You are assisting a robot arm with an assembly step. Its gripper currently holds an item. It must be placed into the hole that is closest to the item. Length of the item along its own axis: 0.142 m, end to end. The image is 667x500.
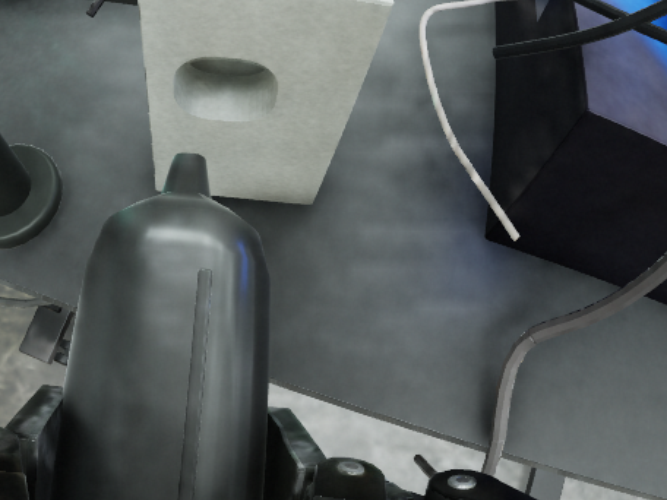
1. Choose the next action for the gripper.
Tilt the item's rear end 3° away from the camera, pivoting on its leading end. Shift the item 8.5 mm right and 2.4 mm away from the camera. Then push it straight in.
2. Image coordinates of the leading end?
(189, 162)
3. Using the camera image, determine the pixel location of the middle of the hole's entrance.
(225, 91)
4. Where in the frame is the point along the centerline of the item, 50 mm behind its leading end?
(172, 333)
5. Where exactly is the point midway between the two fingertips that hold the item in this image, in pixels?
(161, 435)
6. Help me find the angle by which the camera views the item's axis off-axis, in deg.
55°
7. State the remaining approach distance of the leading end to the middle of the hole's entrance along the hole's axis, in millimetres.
29.0 mm
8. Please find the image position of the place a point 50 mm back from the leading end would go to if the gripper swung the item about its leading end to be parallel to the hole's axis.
(169, 335)
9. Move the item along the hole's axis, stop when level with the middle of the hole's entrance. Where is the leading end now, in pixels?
(198, 83)
